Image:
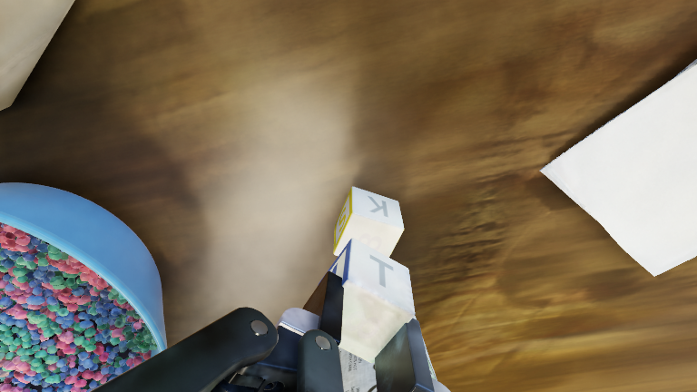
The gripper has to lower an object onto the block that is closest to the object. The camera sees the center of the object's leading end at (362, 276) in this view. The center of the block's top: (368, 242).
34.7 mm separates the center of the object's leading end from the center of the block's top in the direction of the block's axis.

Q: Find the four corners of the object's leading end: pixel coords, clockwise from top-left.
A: (351, 235), (409, 268), (373, 313), (317, 284)
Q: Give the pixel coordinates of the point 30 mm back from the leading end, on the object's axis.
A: (361, 321)
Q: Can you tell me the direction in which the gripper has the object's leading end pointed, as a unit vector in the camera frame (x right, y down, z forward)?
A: [0.05, -0.40, 0.92]
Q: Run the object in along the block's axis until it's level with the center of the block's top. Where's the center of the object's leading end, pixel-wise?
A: (360, 231)
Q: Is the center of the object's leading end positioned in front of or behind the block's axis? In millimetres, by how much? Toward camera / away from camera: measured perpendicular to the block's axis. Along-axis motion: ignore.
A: In front, 7 mm
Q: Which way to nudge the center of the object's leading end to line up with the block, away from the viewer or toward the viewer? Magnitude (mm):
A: Away, 7 mm
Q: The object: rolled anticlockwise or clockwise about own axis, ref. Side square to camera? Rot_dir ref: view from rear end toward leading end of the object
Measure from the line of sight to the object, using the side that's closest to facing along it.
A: Clockwise
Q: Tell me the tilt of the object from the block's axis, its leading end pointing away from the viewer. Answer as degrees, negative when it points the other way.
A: 7
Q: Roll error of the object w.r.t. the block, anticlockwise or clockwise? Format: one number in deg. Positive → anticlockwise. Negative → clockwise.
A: -10
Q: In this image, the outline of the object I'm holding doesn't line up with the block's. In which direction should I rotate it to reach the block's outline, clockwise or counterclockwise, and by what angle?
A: Counterclockwise, 10°.
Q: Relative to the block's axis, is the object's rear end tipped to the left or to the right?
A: Left
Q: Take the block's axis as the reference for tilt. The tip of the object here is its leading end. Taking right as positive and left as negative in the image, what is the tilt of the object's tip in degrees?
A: 3°
